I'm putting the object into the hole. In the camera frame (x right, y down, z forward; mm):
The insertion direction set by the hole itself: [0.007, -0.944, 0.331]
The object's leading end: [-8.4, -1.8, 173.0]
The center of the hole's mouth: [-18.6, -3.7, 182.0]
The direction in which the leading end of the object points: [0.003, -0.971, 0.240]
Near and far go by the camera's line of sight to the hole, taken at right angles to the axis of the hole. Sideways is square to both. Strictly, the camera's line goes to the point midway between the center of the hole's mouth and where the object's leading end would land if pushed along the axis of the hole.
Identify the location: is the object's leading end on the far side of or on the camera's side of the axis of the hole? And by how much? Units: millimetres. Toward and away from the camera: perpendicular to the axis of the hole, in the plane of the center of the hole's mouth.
9 mm to the camera's side
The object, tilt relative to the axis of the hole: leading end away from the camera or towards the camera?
towards
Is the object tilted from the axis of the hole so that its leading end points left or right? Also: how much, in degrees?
1° left
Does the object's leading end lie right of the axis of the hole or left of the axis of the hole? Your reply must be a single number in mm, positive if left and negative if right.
-10
